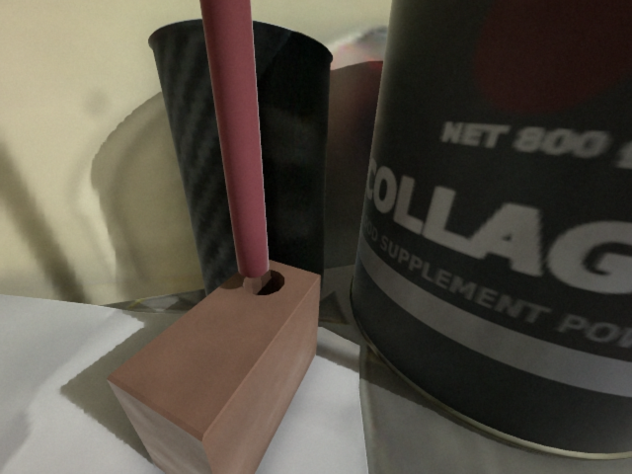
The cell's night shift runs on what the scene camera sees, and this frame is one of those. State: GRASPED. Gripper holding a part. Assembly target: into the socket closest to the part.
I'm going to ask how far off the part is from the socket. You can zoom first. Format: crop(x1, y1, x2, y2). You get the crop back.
crop(130, 150, 330, 350)
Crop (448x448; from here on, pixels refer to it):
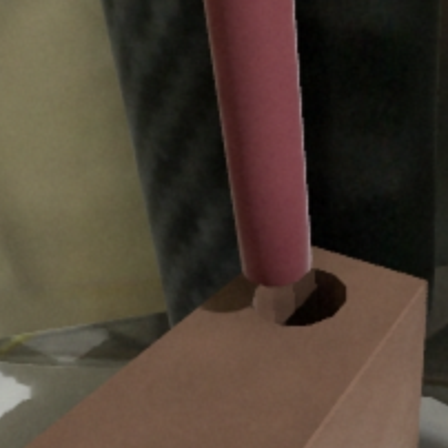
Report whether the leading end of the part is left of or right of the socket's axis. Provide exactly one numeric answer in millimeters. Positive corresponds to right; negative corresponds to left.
-2.7
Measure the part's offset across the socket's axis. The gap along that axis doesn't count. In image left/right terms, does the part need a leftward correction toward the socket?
No
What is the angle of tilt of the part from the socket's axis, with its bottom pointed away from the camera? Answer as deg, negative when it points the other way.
1
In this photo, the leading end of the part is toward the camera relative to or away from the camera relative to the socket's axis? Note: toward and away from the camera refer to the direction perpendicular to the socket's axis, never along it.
Toward
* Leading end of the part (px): (278, 271)
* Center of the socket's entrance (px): (300, 295)
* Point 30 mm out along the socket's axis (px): (286, 89)
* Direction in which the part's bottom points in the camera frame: [-0.03, 0.87, 0.49]
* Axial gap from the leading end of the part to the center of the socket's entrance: 6.7 mm
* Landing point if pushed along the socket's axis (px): (282, 312)
